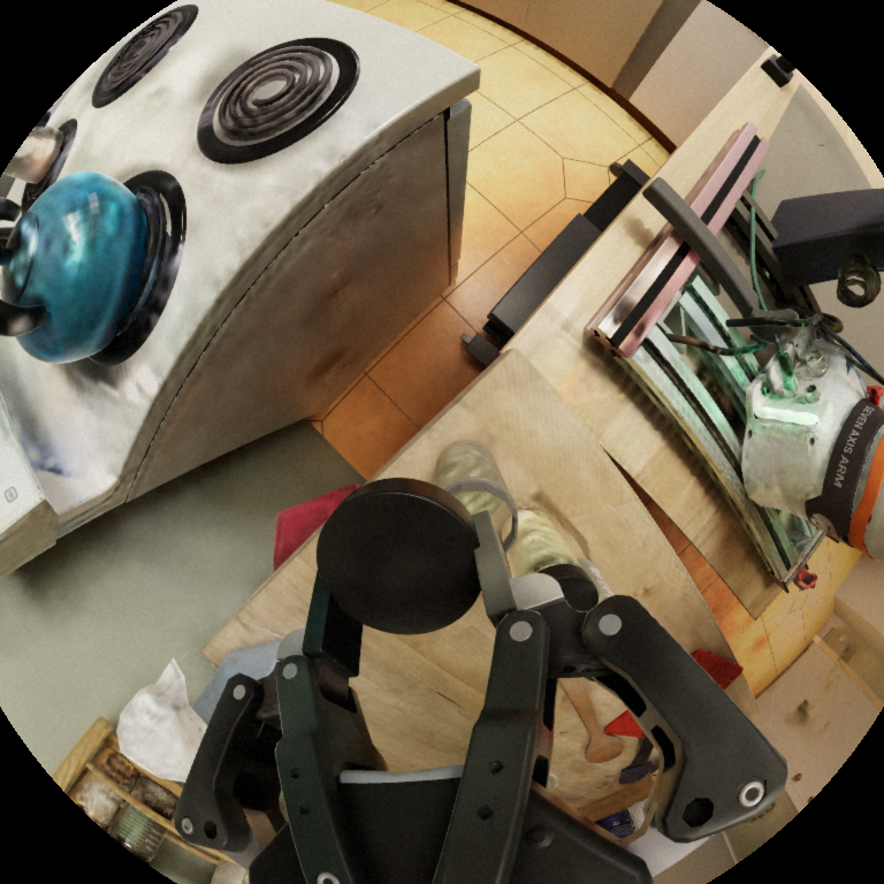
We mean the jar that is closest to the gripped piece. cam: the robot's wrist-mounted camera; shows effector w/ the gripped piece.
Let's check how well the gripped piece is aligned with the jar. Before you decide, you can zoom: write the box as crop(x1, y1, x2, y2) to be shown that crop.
crop(210, 320, 540, 650)
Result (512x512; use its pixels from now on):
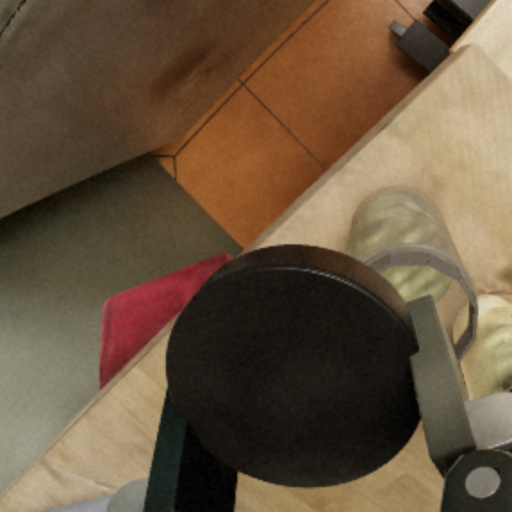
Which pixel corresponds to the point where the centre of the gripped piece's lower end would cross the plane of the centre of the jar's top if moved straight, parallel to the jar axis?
(324,264)
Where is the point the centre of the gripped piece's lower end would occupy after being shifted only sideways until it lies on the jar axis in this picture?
(423,438)
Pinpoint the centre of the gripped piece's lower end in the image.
(300,359)
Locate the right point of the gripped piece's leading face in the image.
(423,364)
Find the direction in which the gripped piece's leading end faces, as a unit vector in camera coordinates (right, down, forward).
[0.04, -0.20, 0.98]
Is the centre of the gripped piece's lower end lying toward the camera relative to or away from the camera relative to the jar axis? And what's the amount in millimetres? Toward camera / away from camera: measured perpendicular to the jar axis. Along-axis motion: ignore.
toward, 19.9 mm
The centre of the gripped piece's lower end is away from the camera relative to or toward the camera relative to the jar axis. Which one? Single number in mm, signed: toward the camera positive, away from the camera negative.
19.9
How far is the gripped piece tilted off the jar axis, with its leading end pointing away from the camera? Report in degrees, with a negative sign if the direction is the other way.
1.4
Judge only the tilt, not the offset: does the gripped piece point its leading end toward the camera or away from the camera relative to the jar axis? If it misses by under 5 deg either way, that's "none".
none
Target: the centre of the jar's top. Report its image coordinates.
(410,325)
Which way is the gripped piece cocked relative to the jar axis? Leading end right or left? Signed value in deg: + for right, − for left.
0.7
